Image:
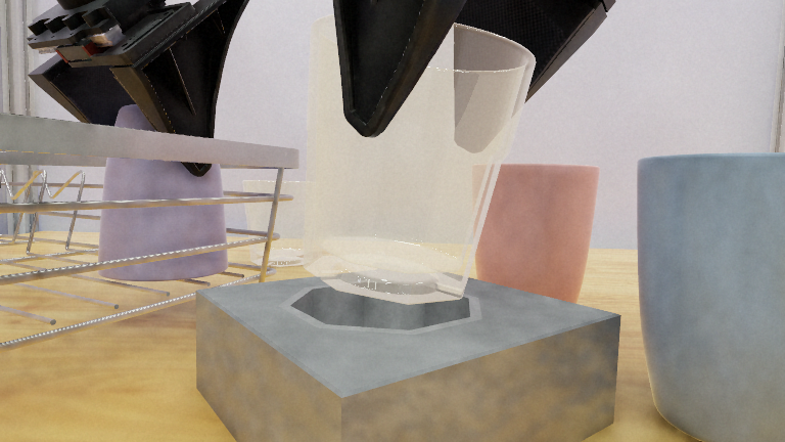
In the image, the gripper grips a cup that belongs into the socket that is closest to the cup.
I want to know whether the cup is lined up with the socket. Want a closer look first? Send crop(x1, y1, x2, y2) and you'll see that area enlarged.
crop(210, 40, 580, 410)
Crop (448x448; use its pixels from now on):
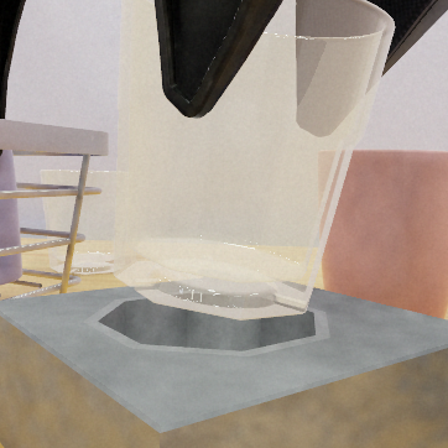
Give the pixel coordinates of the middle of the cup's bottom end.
(213, 285)
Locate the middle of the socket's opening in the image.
(210, 316)
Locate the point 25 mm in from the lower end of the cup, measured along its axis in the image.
(225, 212)
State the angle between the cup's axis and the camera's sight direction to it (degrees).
74
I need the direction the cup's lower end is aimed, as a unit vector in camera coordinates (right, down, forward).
[-0.16, 0.98, 0.16]
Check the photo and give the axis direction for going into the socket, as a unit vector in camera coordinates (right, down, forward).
[-0.03, 1.00, 0.08]
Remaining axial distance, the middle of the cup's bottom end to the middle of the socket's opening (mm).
10.8 mm
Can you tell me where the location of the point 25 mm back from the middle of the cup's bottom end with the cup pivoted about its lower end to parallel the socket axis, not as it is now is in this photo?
(215, 211)
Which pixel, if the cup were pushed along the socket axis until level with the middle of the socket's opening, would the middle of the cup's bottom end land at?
(212, 316)
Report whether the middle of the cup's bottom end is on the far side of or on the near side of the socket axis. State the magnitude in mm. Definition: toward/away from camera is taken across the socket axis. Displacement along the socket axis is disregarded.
0.0 mm
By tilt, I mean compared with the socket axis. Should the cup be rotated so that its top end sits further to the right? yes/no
no
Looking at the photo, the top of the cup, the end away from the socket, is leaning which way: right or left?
right
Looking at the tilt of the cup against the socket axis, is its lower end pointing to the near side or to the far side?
far side
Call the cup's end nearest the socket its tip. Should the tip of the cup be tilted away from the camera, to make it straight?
No
